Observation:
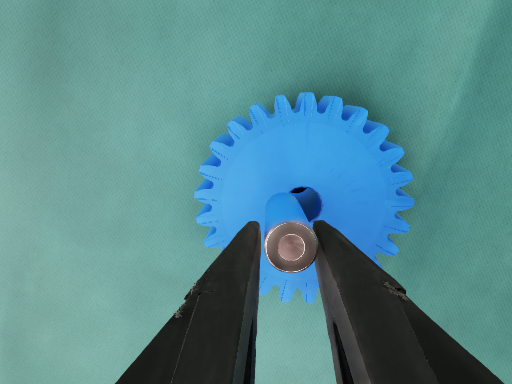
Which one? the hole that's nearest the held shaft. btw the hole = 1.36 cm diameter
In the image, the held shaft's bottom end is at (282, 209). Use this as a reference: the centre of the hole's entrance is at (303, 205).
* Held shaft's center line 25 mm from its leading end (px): (286, 224)
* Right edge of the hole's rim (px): (321, 202)
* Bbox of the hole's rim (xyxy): [284, 187, 321, 223]
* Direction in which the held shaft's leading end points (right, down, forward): [0.03, -0.12, 0.99]
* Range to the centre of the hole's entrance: 14.5 cm
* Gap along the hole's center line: 9.3 mm
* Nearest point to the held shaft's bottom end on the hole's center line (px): (305, 212)
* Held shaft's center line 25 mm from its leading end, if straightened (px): (284, 234)
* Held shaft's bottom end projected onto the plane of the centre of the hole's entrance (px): (282, 202)
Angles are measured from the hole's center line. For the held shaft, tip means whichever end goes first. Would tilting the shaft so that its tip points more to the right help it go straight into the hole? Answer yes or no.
yes
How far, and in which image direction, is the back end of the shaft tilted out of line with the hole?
2.0° to the right
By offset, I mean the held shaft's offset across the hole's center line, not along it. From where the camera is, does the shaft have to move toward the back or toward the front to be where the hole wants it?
back
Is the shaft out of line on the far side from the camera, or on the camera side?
On the camera side, 2.6 mm.
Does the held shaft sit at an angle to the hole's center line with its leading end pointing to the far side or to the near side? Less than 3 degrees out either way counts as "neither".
Far side
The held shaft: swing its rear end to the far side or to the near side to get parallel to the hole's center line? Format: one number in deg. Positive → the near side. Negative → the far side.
-6.8
